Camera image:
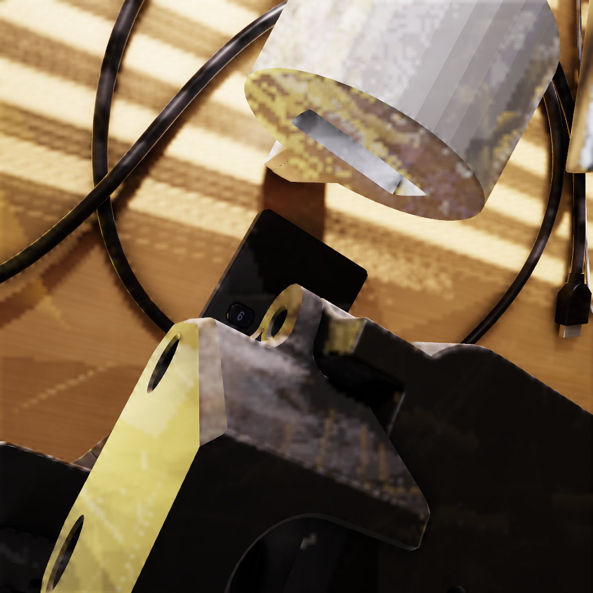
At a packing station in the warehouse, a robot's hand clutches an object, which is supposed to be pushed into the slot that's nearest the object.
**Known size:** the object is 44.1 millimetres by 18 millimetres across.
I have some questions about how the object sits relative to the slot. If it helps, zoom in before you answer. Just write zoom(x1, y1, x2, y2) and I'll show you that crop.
zoom(220, 70, 480, 330)
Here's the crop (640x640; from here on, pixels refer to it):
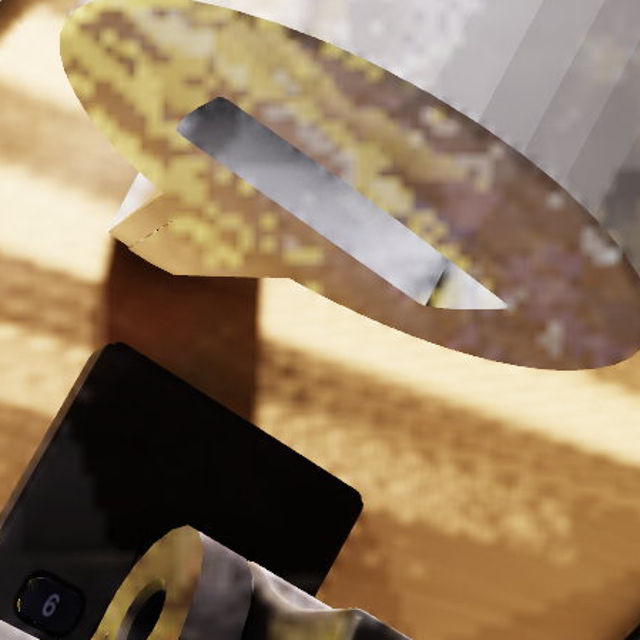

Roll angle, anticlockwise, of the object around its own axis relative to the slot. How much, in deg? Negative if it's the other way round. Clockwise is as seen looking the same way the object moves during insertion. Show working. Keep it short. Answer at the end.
Across its leading end, its midline runs from (101, 340) to (346, 495)
Matched to the slot, that would run from (105, 339) to (339, 494)
So it's rolled about 6° anticlockwise
Answer: 6

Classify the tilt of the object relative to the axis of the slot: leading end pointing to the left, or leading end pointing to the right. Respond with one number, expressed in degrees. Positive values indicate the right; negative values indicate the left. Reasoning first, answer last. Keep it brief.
Leading end at (228, 420)
10 mm back along its center line: (195, 480)
If it were straight, that would be at (196, 481)
The difference has a component of 1.3 px to the left
At about 6.89 px/mm, that's 1.3 / 6.89 = 0.2 mm
Its tail end leans asin(0.2 / 10) = 1° that way, so its leading end points to the right
Answer: 1

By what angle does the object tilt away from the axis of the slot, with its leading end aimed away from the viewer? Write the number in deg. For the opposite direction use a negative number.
4

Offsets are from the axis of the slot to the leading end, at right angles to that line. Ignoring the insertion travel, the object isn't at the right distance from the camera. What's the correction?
Bring it closer to the camera.

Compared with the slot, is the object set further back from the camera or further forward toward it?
Further back

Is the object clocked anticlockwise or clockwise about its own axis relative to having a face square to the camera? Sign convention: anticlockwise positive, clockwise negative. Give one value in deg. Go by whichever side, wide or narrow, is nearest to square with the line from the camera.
-15
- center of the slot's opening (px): (340, 215)
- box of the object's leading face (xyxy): [101, 336, 366, 496]
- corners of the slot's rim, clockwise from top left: (165, 124), (224, 93), (516, 308), (429, 310)
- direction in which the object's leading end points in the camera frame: [0.48, -0.87, 0.07]
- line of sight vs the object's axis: 79°
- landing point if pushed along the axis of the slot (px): (320, 248)
